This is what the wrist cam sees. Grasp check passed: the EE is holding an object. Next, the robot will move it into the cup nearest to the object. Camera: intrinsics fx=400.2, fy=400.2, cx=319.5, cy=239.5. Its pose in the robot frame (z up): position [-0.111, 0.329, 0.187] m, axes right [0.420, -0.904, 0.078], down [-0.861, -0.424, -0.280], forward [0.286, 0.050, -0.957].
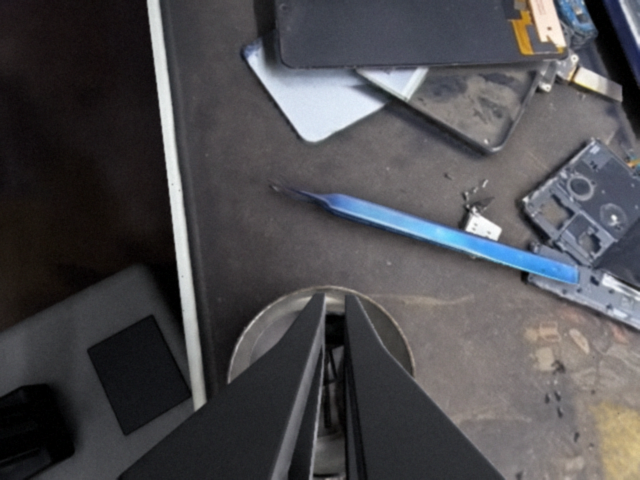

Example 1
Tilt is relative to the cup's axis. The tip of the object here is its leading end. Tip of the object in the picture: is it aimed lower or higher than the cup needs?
higher
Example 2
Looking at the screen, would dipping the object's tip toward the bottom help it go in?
Yes
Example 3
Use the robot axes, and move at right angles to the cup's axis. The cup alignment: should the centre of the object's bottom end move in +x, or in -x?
-x
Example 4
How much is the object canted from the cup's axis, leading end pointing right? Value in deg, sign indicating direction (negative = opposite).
5
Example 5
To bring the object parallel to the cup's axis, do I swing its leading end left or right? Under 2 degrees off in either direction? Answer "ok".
Left
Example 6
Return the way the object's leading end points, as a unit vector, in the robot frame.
[0.27, 0.03, -0.96]
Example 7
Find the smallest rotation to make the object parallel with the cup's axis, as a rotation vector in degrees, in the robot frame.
[-2, 16, 0]
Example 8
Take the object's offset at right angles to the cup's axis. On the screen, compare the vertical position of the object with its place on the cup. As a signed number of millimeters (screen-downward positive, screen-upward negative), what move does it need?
+15.3 mm
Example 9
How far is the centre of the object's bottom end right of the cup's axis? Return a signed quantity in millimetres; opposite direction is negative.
3.5
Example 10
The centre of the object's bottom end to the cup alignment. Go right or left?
Left
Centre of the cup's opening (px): (323, 377)
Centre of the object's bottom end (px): (334, 325)
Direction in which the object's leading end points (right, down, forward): [0.02, 0.02, 1.00]
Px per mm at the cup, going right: 3.3
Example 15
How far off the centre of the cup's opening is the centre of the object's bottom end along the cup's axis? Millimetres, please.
Hard to tell from nearly end-on: probably 0 to 12 mm. A side view would settle it.
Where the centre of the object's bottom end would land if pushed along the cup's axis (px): (334, 325)
